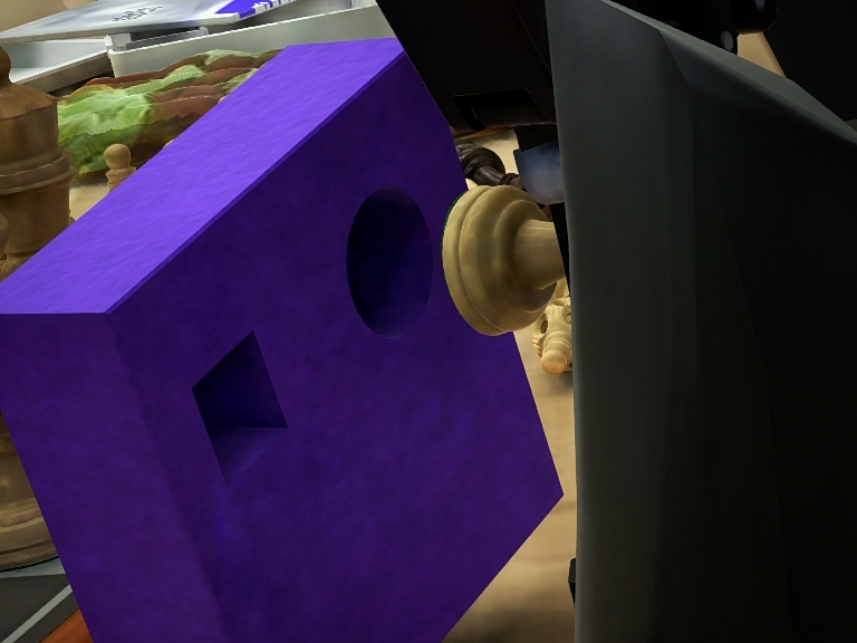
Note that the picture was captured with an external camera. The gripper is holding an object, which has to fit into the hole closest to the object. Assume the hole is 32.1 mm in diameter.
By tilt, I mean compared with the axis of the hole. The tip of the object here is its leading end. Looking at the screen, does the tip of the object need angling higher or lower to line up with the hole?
Higher
